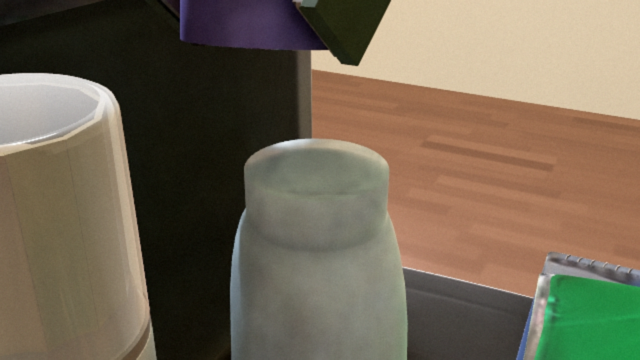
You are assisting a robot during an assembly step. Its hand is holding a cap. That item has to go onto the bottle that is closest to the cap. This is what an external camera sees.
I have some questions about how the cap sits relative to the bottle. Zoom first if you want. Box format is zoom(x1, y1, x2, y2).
zoom(120, 0, 470, 350)
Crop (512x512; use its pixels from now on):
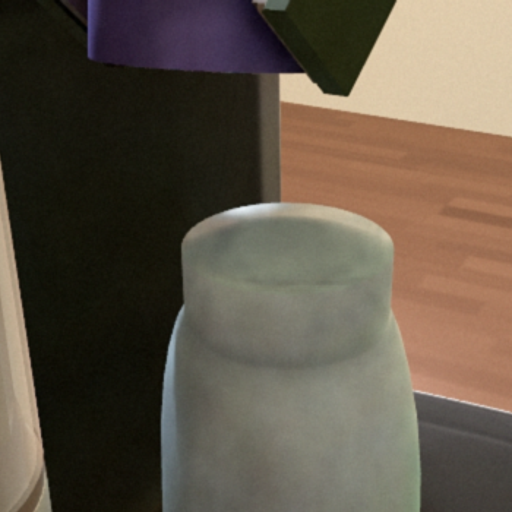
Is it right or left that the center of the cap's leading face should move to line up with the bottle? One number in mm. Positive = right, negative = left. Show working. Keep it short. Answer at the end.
Leading end at (209, 63), bottle at (288, 244)
Gap along the axis ≈ 28.9 mm
Pushed straight on, it lands at (214, 213)
Its miss has a component of 73.3 px left
Scale that way ≈ 5.43 px/mm
Offset = 73.3 / 5.43 = 13.5 mm
Answer: 13.5
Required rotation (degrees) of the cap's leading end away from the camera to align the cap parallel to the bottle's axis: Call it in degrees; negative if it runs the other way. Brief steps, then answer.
If it were straight, the cap would be seen about 75° from end-on
It's seen about 87° from end-on
Its rear end leans 87 - 75 = 12° farther from the camera, so its leading end points closer to the camera
Answer: 12
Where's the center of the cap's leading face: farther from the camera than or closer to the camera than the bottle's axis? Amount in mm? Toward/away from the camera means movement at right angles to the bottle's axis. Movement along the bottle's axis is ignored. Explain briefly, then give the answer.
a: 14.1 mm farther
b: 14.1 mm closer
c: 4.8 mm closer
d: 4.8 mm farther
Leading end at (209, 63), bottle at (288, 244)
Gap along the axis ≈ 28.9 mm
Pushed straight on, it lands at (214, 213)
Its miss has a component of 31.7 px farther from the camera
Scale that way ≈ 2.25 px/mm
Offset = 31.7 / 2.25 = 14.1 mm
Answer: a
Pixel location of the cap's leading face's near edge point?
(205, 71)
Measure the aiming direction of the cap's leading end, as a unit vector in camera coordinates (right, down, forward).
[-0.05, 0.97, 0.25]
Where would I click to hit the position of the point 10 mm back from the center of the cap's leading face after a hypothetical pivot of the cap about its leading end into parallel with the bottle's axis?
(207, 6)
